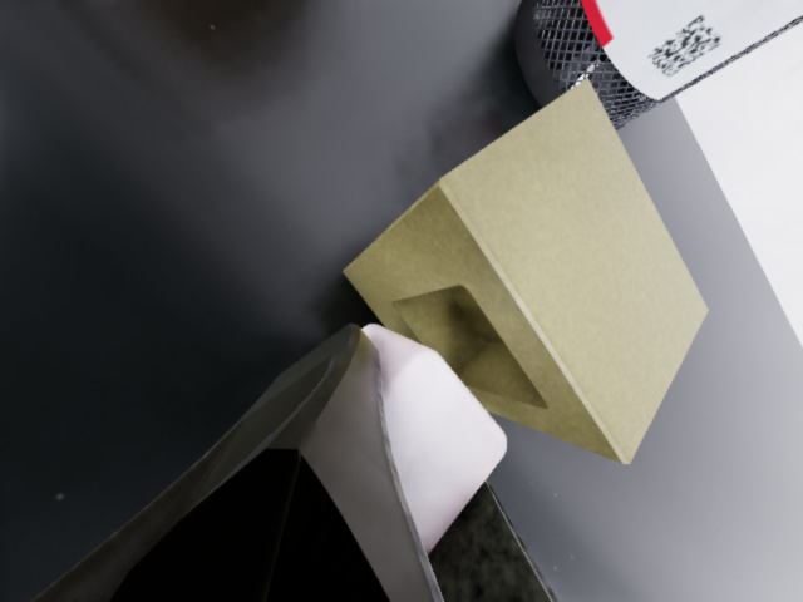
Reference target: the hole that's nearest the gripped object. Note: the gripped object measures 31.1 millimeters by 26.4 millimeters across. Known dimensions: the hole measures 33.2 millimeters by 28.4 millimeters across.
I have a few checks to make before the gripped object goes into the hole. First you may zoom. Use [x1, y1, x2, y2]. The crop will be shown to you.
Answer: [290, 210, 590, 510]
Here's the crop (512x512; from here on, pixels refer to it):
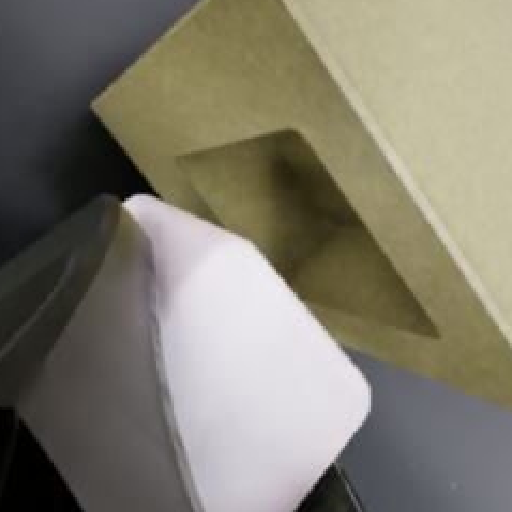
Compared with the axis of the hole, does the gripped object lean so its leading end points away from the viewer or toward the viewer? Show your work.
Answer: If it were straight, the gripped object would be seen about 74° from end-on
It's seen about 82° from end-on
Its tail end leans 82 - 74 = 8° away from the viewer, so its leading end points toward the viewer
Answer: toward
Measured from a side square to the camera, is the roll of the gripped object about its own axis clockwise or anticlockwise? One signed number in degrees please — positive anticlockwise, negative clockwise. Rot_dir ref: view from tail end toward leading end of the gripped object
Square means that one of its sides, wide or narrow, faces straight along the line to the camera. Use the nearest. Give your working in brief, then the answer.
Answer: Across its leading end, its midline runs from [181, 202] to [297, 336]
Square to the camera, that would run from [172, 204] to [321, 348]
So it's rolled about 32° clockwise
Answer: -32
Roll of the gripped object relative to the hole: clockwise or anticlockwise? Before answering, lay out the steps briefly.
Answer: Across its leading end, its midline runs from [181, 202] to [297, 336]
Matched to the hole, that would run from [177, 200] to [303, 340]
So it's rolled about 6° clockwise
Answer: clockwise
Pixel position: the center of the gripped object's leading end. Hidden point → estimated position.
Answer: [243, 273]
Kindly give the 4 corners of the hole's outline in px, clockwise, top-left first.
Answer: [171, 157], [296, 126], [447, 343], [273, 291]
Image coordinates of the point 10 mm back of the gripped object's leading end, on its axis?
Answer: [186, 333]
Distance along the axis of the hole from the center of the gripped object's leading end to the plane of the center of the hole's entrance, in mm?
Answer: 7.7 mm
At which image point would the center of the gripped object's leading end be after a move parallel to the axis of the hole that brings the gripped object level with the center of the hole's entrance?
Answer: [282, 232]
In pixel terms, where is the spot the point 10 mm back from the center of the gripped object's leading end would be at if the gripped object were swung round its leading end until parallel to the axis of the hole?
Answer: [186, 332]
